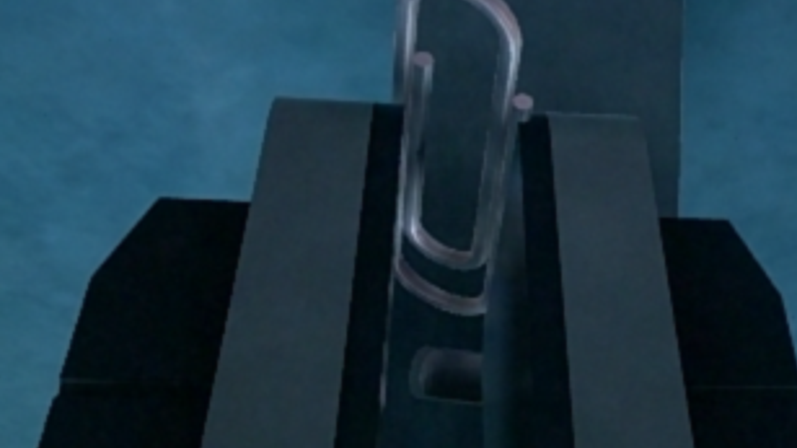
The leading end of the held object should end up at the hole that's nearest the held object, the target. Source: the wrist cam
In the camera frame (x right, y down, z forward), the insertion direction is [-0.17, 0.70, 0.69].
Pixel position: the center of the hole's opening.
(496, 380)
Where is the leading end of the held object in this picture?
(438, 303)
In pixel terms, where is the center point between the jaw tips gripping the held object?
(444, 313)
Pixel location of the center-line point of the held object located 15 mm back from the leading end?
(453, 154)
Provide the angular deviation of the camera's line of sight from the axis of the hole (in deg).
29
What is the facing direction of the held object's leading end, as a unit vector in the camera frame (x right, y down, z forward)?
[-0.17, 0.71, 0.68]
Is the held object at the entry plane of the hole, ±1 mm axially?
no
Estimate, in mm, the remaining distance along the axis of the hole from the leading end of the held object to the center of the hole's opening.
9.6 mm
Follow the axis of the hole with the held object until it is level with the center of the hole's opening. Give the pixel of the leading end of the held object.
(430, 377)
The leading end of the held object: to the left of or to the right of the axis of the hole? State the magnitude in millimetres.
4.5 mm left
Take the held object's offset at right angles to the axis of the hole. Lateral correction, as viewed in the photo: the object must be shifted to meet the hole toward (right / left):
Right
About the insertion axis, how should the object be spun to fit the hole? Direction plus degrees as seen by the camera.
CCW 20°
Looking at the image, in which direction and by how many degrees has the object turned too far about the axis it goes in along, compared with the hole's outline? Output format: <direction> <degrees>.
clockwise 20
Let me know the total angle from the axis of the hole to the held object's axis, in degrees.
1
